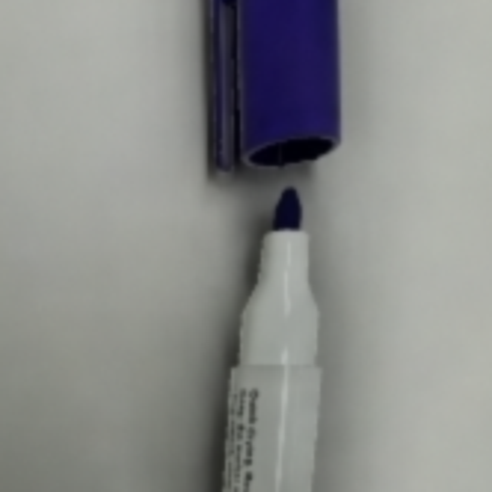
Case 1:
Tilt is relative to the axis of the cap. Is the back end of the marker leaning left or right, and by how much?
Left, 6.2°
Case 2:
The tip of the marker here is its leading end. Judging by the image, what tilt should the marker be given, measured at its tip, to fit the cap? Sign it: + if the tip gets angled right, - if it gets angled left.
-6.2°
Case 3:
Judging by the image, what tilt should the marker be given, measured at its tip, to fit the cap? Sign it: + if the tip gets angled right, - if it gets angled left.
-6.2°
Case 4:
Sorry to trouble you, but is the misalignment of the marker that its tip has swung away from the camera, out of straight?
Yes
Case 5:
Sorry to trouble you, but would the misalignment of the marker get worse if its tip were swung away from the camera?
Yes
